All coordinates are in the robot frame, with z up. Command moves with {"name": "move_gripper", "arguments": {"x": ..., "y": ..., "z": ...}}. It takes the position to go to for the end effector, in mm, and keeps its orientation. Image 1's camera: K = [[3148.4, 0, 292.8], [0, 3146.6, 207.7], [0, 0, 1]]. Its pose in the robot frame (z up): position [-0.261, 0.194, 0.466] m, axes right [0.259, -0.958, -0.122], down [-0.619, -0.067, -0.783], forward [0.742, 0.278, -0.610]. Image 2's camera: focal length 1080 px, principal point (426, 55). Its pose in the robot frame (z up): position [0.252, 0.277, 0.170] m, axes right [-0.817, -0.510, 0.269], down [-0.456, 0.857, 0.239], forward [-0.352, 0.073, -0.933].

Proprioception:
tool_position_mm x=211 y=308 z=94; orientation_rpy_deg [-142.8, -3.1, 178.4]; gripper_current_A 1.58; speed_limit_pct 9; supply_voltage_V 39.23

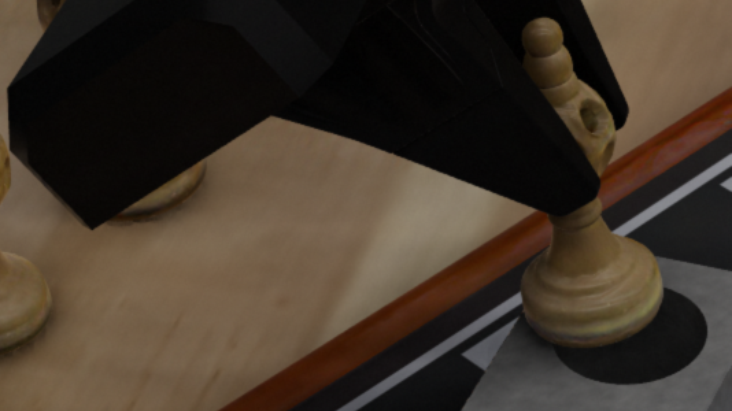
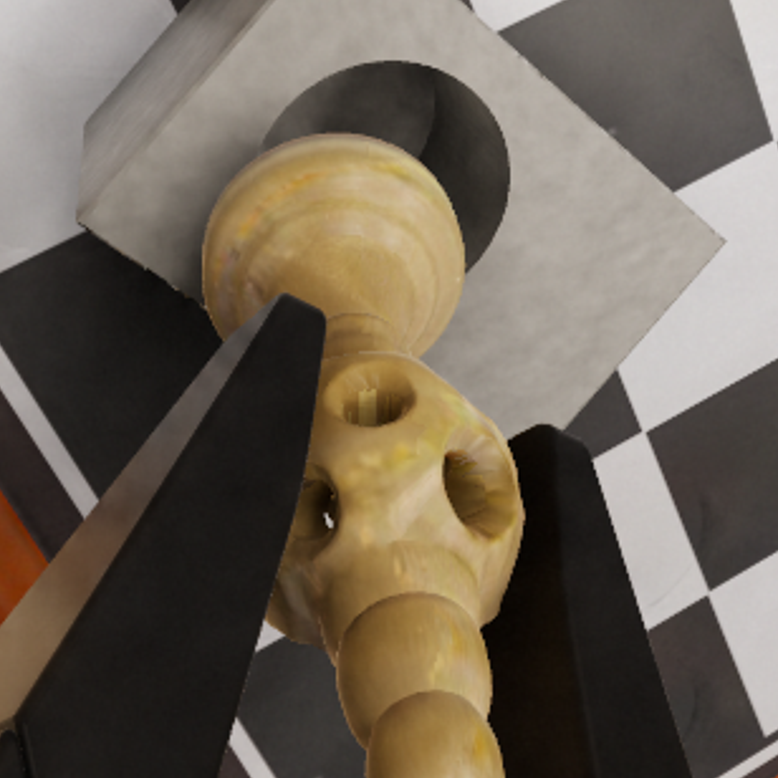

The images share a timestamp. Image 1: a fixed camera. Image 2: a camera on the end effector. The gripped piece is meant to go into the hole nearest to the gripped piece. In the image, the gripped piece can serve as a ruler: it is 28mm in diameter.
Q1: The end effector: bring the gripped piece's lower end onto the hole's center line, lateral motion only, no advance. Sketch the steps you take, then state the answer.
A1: Now at x=211 y=308 z=94
Move by x=-3 y=-7 z=0
x: 211 - 3 = 208
y: 308 - 7 = 301
z: 94 + 0 = 94
=> {"name": "move_gripper", "arguments": {"x": 208, "y": 301, "z": 94}}
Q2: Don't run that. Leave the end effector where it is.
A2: {"name": "move_gripper", "arguments": {"x": 211, "y": 308, "z": 94}}
